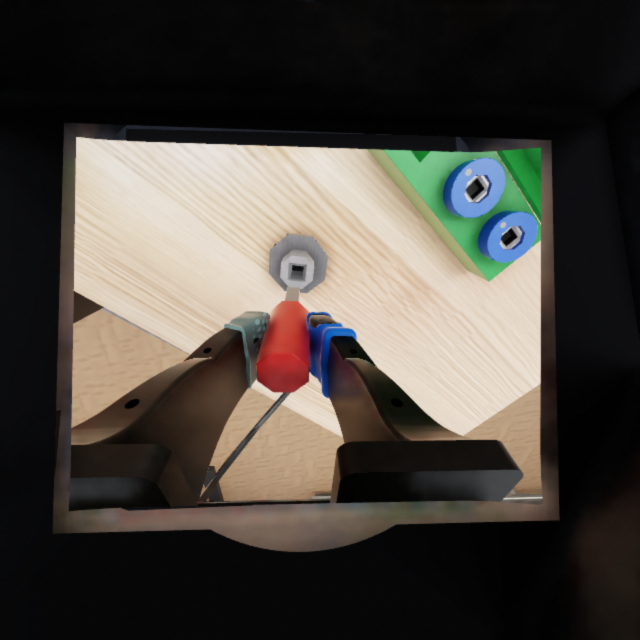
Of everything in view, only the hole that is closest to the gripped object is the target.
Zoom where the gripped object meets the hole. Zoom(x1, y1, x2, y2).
zoom(250, 240, 350, 340)
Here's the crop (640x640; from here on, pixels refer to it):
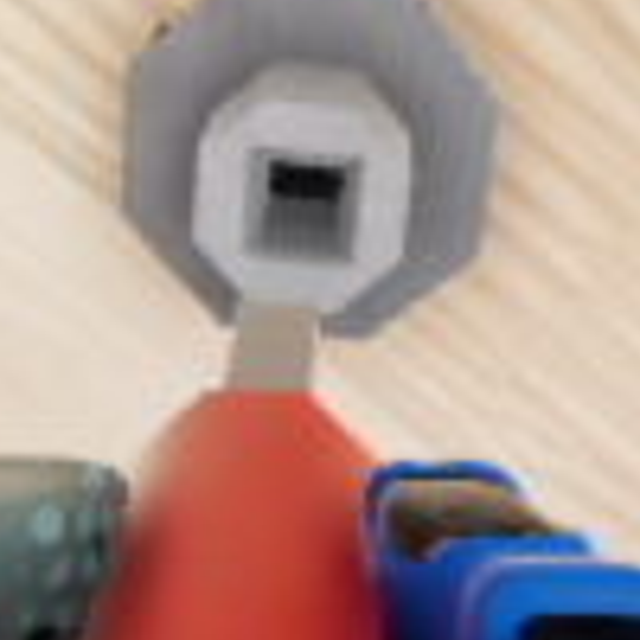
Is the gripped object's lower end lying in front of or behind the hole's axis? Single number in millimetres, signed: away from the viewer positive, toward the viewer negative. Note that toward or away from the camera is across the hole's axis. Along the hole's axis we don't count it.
3
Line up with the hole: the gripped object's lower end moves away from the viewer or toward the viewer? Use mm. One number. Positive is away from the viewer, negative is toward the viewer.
-3
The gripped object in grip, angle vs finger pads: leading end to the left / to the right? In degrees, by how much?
0.0 degrees
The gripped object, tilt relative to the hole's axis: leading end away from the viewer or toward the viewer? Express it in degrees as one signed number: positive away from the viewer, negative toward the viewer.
-1.4
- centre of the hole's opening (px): (301, 208)
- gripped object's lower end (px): (279, 332)
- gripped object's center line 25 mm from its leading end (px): (264, 445)
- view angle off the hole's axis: 16.8 degrees
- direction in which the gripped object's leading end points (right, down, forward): [-0.04, -0.48, 0.88]
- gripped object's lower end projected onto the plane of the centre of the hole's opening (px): (294, 235)
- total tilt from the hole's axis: 1.6 degrees
